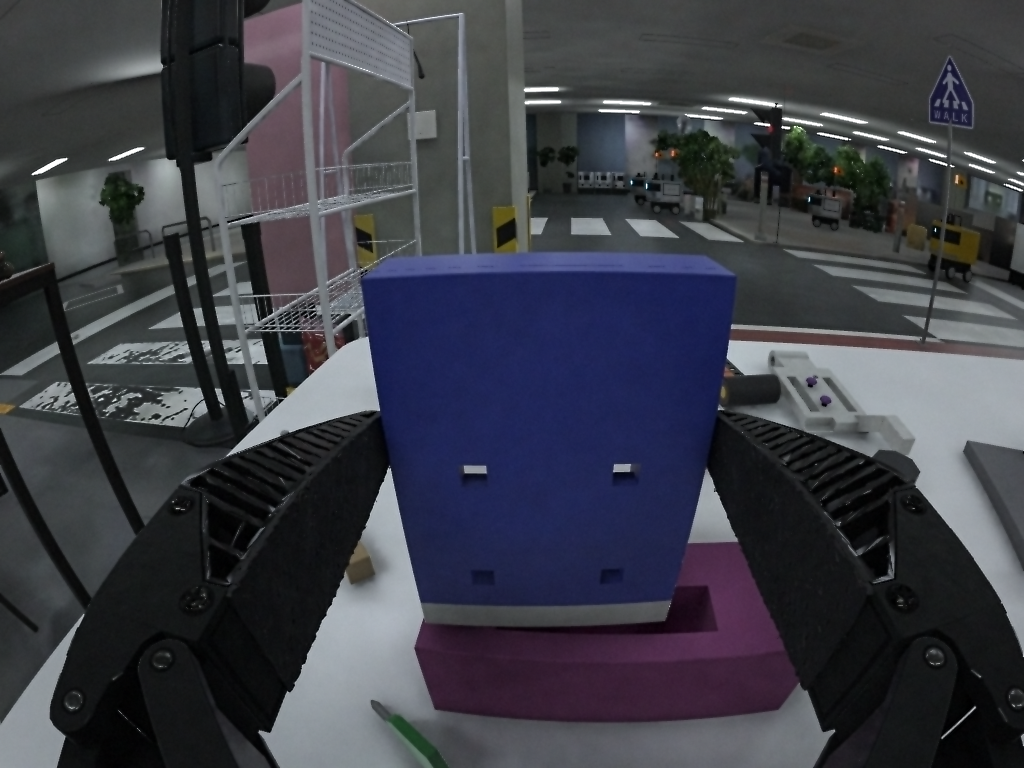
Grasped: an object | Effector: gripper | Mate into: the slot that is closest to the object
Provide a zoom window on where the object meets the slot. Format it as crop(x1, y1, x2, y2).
crop(220, 50, 850, 680)
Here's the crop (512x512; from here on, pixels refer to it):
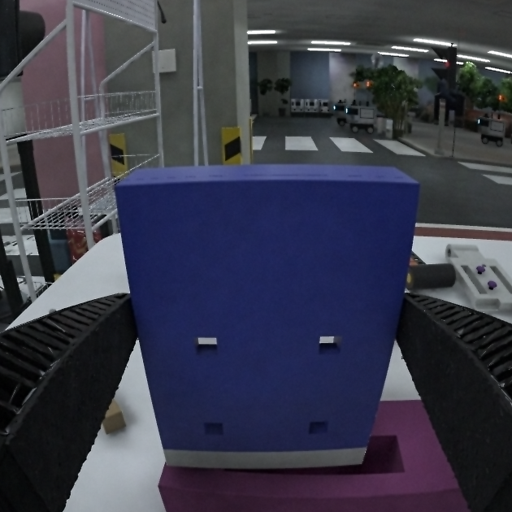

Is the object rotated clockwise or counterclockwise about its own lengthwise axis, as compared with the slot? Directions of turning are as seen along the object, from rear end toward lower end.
counterclockwise

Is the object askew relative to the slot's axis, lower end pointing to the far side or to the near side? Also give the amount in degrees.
0 degrees

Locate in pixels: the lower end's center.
[264, 449]

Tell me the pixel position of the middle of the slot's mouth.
[310, 454]

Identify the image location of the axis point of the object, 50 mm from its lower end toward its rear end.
[266, 352]

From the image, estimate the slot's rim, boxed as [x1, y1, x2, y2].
[213, 432, 404, 472]

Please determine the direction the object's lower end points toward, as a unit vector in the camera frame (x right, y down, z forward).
[0.03, 0.90, 0.44]

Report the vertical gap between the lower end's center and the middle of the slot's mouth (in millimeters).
4.2 mm

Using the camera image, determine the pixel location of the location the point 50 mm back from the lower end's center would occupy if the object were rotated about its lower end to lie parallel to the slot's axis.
[266, 352]

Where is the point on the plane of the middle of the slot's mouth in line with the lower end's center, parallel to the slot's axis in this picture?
[264, 455]
